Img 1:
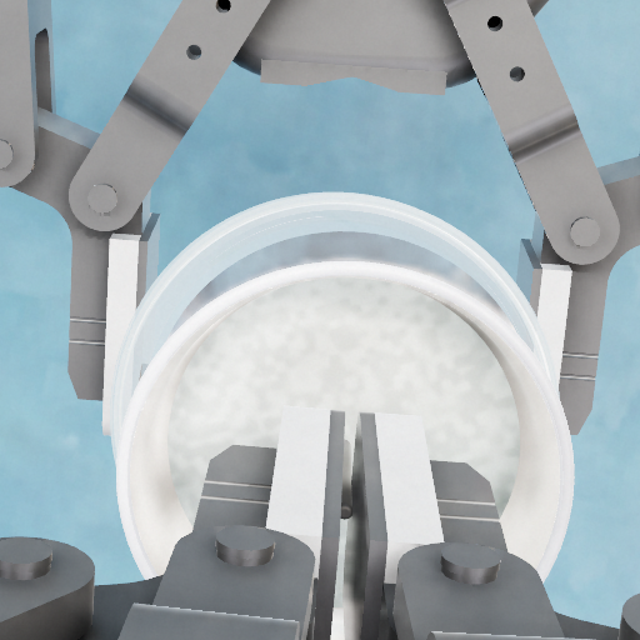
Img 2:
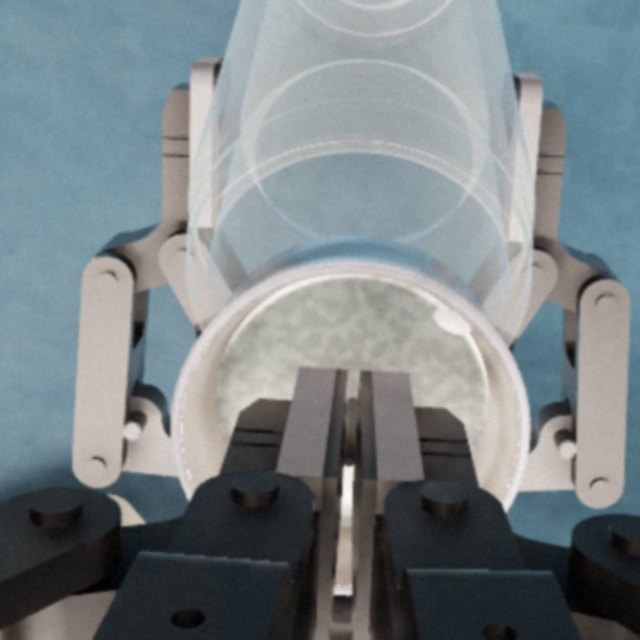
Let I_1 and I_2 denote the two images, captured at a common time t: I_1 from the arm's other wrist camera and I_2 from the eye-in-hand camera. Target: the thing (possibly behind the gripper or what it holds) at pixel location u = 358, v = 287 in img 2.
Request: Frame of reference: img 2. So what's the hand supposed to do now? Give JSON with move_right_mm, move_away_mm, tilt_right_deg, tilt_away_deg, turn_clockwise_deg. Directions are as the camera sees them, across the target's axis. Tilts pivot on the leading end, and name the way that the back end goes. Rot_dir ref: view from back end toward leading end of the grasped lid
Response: {"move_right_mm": 0.2, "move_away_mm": 0.2, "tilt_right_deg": 0, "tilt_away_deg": 19, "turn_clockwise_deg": 0}
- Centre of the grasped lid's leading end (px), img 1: (342, 419)
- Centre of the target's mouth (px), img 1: (336, 417)
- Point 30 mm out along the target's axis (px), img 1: (342, 417)
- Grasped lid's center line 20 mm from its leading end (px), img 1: (344, 478)
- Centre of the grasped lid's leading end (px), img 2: (353, 379)
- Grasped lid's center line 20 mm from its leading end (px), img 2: (350, 431)
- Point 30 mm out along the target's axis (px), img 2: (353, 400)
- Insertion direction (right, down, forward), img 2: [0.01, -0.57, 0.82]
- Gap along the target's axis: 25.2 mm
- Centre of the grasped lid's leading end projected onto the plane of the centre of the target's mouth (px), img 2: (357, 286)
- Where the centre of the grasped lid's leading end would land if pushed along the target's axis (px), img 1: (337, 419)
